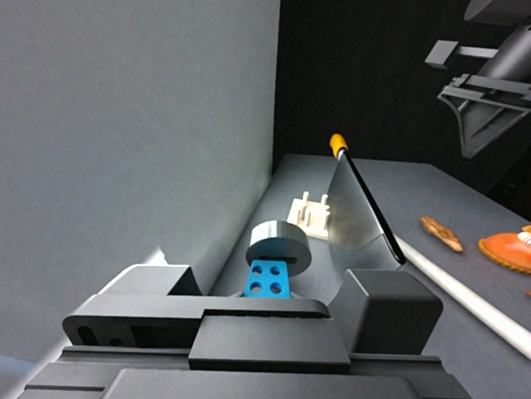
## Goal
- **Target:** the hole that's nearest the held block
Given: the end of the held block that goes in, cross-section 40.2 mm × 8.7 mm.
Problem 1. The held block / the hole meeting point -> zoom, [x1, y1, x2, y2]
[210, 230, 310, 330]
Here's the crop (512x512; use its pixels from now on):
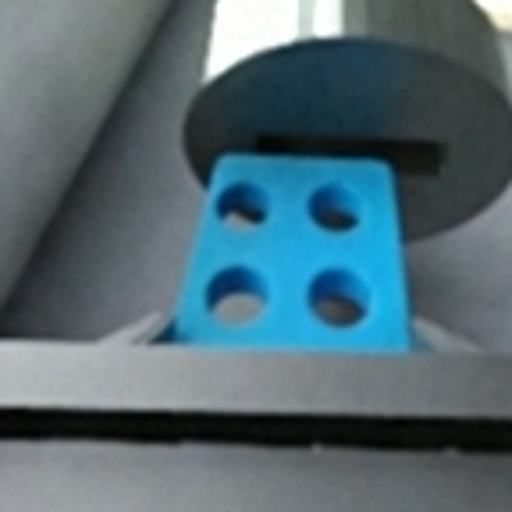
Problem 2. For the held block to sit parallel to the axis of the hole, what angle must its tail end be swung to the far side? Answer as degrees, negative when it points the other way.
+8.2
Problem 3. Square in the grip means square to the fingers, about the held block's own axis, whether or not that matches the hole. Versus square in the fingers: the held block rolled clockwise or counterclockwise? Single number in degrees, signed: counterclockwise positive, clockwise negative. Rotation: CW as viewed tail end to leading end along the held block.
+2.3
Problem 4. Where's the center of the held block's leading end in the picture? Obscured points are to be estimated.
x=303, y=169
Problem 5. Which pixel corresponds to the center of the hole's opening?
x=349, y=155
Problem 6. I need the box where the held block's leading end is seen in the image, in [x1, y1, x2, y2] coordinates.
[220, 153, 386, 186]
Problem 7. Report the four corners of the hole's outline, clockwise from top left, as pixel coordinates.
x=251, y=133, x=450, y=141, x=445, y=177, x=254, y=168
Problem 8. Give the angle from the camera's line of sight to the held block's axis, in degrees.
47.6°
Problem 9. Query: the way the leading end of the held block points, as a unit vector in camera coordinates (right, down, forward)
[0.06, -0.42, 0.90]
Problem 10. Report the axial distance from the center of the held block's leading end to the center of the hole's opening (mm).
4.4 mm
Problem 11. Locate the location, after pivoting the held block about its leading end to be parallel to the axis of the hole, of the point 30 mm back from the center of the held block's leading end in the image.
x=296, y=307
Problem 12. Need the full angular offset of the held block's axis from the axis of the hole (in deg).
8.2°
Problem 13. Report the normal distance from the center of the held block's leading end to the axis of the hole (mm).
10.6 mm
